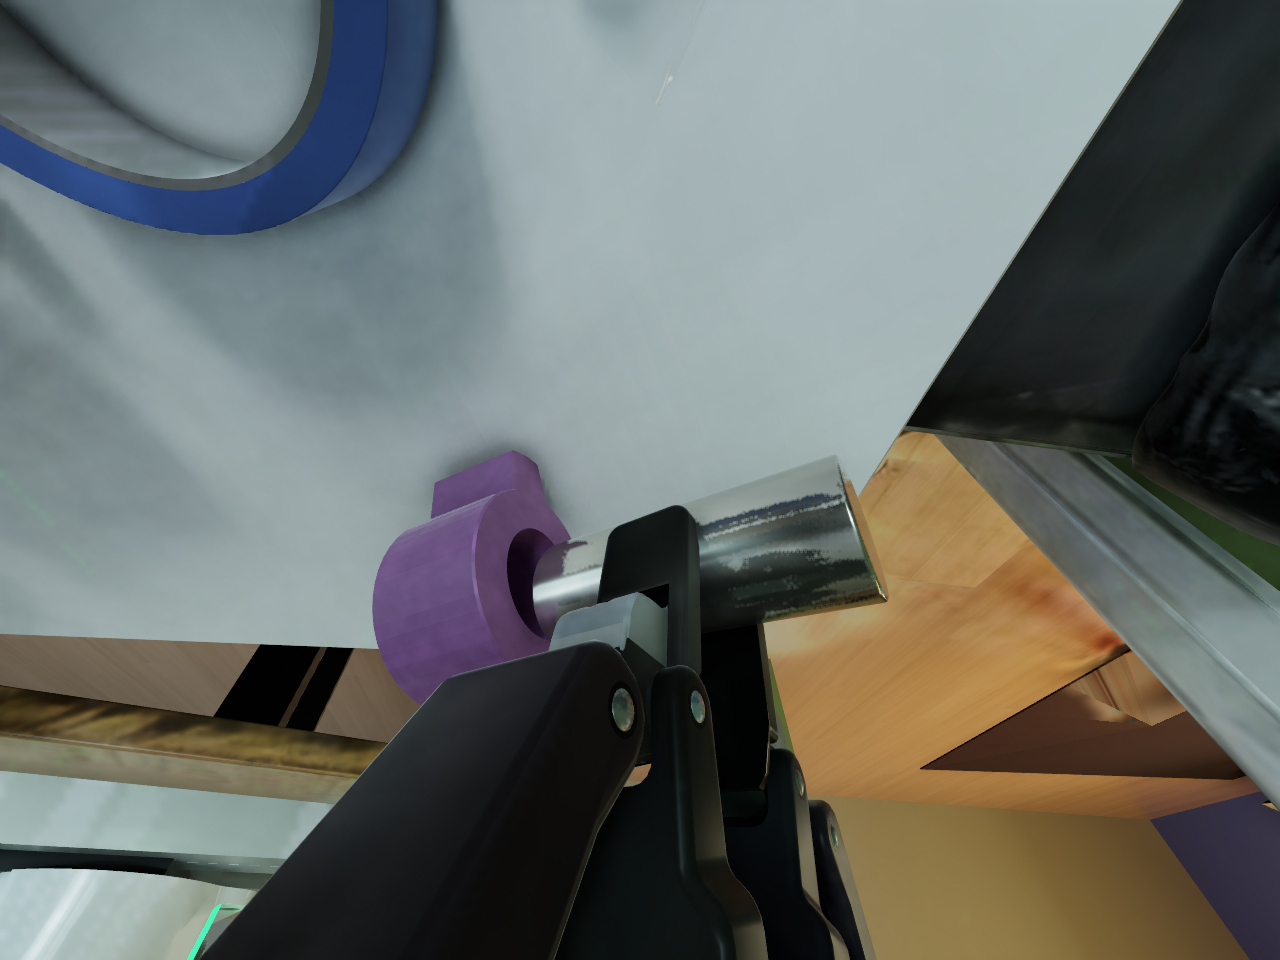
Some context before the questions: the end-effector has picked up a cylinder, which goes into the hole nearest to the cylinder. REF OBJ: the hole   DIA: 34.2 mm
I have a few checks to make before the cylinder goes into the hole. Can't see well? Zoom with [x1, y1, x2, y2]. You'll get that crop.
[360, 320, 880, 840]
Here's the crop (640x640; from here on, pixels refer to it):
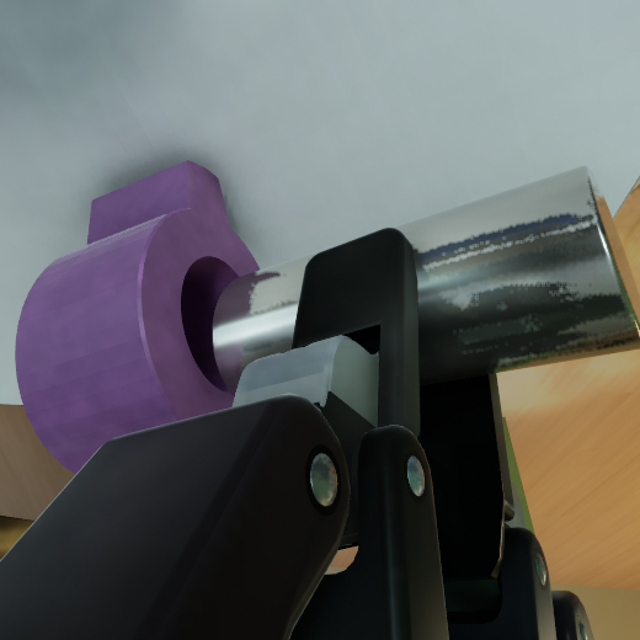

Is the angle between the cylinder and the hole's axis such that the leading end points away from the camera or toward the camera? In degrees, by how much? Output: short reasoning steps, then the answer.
If it were straight, the cylinder would be seen about 62° from end-on
It's seen about 50° from end-on
Its back end leans 62 - 50 = 12° toward the camera, so its leading end points away from the camera
So: 12° away

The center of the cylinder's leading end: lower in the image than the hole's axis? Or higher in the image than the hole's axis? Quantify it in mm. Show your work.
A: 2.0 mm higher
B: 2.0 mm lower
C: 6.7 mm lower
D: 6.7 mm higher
Leading end at (259, 340), hole at (224, 322)
Gap along the axis ≈ 8.4 mm
Pushed straight in, it lands at (229, 349)
Its miss has a component of 27.7 px down in the image
Scale that way ≈ 4.12 px/mm
Offset = 27.7 / 4.12 = 6.7 mm
So: C

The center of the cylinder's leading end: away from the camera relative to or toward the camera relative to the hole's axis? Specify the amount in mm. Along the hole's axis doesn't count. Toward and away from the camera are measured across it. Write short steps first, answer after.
Leading end at (259, 340), hole at (224, 322)
Gap along the axis ≈ 8.4 mm
Pushed straight in, it lands at (229, 349)
Its miss has a component of 2.1 px toward the camera
Scale that way ≈ 2.16 px/mm
Offset = 2.1 / 2.16 = 1.0 mm
So: 1.0 mm toward

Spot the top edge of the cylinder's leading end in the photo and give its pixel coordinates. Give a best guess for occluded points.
(243, 275)

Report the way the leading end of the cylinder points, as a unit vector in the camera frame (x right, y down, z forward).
[-0.83, 0.31, 0.46]

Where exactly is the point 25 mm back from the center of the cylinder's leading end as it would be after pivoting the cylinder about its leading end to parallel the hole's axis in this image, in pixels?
(353, 312)

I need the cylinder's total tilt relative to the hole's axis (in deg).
12
